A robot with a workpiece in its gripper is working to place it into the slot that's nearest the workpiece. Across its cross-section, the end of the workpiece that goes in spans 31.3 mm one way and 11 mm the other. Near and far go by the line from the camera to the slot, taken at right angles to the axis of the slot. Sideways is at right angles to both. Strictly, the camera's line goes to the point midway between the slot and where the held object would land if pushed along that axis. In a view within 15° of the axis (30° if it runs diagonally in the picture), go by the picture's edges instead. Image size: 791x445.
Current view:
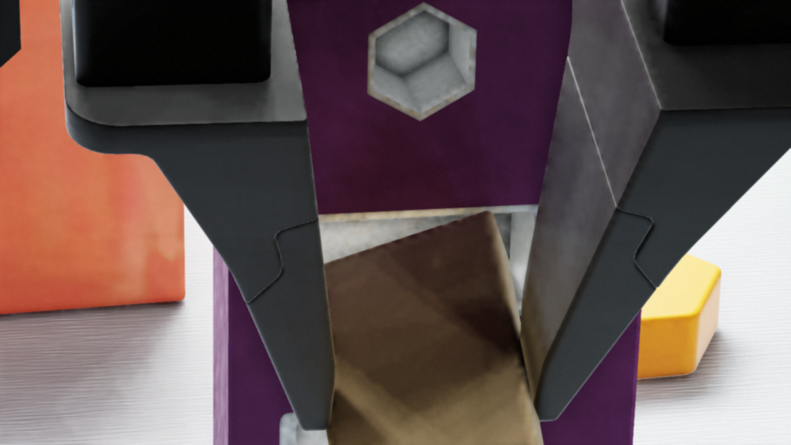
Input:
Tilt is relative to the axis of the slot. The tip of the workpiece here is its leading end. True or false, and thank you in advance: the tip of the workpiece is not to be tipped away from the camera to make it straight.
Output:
False

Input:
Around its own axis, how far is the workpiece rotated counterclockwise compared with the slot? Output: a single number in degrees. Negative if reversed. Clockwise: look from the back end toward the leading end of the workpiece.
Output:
20

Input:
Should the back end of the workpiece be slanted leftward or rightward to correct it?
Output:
It should be slanted rightward.

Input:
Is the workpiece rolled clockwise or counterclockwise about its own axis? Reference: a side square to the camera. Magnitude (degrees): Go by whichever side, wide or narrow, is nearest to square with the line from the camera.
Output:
counterclockwise, 4°

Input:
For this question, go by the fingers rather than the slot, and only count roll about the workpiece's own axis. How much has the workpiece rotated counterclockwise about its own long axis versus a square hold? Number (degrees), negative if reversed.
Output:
19

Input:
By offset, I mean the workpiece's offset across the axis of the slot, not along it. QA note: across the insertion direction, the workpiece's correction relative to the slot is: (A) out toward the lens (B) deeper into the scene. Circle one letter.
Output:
B

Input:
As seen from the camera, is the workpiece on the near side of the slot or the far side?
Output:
near
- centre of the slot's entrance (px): (415, 266)
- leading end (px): (403, 264)
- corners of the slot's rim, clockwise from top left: (297, 222), (534, 211), (530, 309), (296, 321)
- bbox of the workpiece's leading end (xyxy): [297, 206, 509, 322]
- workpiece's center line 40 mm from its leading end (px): (447, 431)
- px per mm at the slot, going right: 6.5
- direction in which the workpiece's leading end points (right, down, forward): [-0.15, -0.58, 0.80]
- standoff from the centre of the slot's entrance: 4.7 mm
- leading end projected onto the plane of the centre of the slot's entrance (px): (398, 252)
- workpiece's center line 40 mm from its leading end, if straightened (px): (454, 381)
